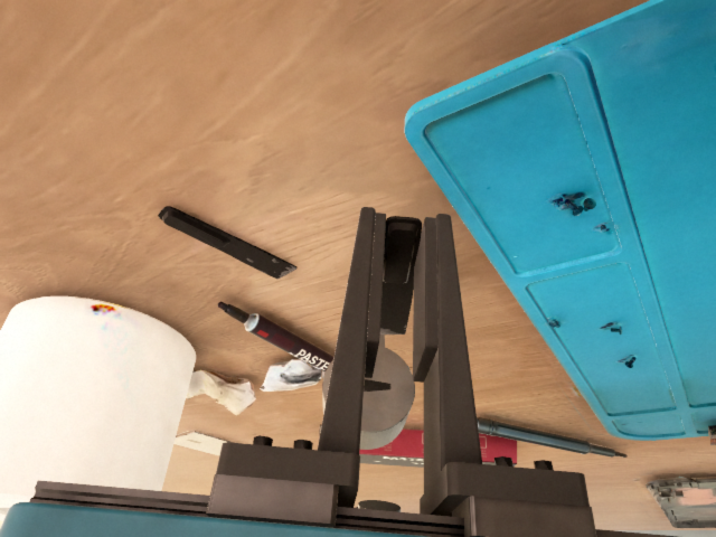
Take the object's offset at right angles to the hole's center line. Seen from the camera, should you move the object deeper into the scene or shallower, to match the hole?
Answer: Shallower

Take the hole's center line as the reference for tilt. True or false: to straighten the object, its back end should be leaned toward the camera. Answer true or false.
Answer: true

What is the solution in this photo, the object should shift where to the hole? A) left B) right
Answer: A
